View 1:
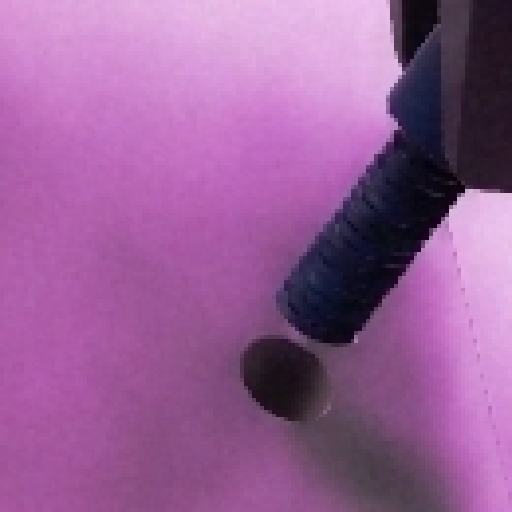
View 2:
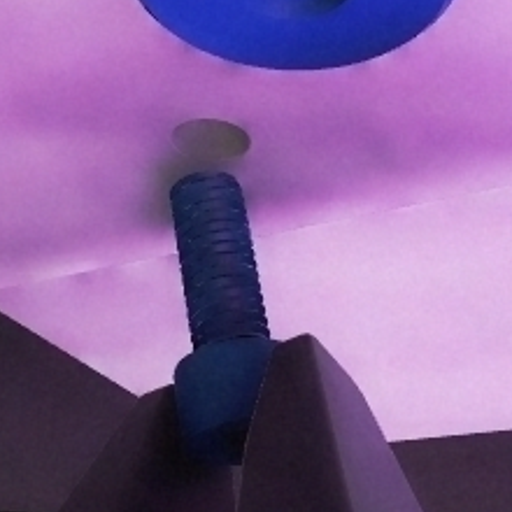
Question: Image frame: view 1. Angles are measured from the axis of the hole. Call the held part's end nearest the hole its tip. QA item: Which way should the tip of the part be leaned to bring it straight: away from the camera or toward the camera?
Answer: The tip should be leaned 13° away from the camera.

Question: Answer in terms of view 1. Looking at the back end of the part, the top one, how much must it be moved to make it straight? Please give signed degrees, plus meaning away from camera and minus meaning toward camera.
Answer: -13°

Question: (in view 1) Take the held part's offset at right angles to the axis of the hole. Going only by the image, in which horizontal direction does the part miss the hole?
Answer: Leftward
